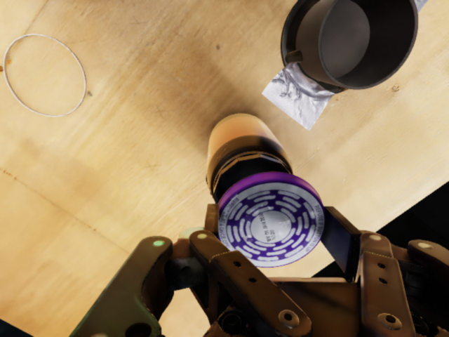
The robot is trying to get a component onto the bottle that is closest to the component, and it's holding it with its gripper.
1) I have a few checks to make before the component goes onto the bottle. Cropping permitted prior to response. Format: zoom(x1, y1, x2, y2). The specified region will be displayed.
zoom(170, 90, 380, 300)
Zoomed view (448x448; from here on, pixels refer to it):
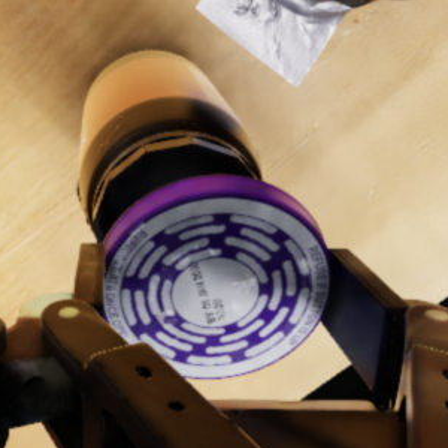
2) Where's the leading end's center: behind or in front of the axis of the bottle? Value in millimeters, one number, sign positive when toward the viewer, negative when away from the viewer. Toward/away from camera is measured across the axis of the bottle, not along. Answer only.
-3
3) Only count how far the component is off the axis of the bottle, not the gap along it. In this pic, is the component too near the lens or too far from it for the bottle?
Too far
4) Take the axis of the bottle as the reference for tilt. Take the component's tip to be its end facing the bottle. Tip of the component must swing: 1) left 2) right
1
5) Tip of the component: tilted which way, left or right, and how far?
3° to the right
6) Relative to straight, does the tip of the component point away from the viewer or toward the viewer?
toward
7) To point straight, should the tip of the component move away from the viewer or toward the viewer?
away
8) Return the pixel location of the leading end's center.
(210, 275)
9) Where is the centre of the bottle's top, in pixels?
(182, 228)
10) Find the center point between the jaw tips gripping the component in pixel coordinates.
(206, 267)
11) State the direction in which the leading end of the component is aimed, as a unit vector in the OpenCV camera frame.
[-0.01, -0.45, 0.89]
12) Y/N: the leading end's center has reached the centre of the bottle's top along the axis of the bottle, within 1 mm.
no
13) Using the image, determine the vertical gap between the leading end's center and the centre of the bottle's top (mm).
26
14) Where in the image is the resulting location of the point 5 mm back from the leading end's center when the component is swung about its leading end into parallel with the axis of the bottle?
(213, 285)
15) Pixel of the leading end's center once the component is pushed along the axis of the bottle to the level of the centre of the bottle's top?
(195, 231)
